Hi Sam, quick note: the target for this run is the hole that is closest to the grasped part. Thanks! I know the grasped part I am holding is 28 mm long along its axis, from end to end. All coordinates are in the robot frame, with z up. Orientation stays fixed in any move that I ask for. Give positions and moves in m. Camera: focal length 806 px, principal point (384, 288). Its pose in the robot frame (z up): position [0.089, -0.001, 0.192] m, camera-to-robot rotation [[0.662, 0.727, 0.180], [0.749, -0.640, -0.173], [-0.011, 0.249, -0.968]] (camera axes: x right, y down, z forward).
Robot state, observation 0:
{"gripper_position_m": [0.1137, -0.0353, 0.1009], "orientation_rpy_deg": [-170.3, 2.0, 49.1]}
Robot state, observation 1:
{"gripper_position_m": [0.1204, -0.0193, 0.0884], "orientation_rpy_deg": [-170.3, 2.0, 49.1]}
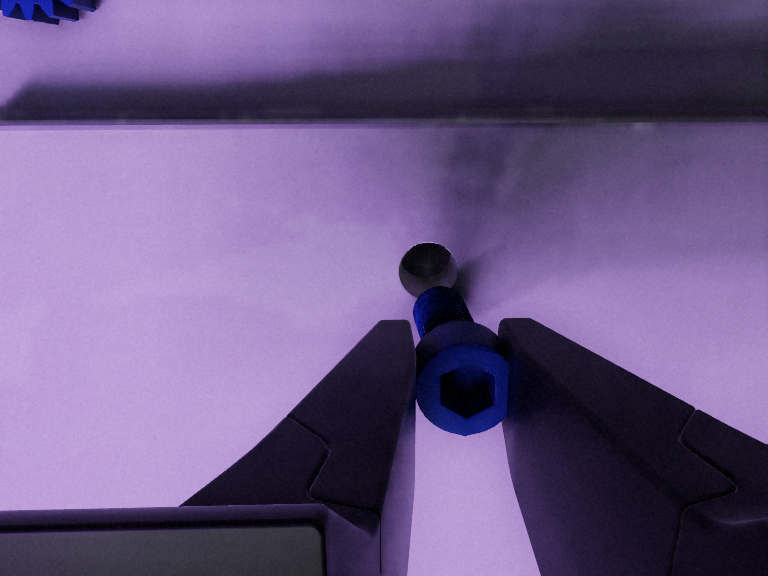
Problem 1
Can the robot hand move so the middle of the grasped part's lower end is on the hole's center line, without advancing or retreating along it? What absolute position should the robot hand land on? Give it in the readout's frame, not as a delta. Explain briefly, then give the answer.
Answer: Now at [0.1204, -0.0193, 0.0884]
Move by [-0.0056, 0.0026, 0.0000]
x: 0.1204 - 0.0056 = 0.1148
y: -0.0193 + 0.0026 = -0.0167
z: 0.0884 + 0.0000 = 0.0884
Final answer: [0.1148, -0.0167, 0.0884]
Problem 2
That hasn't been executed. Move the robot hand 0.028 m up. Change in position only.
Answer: [0.0000, 0.0000, 0.0280]
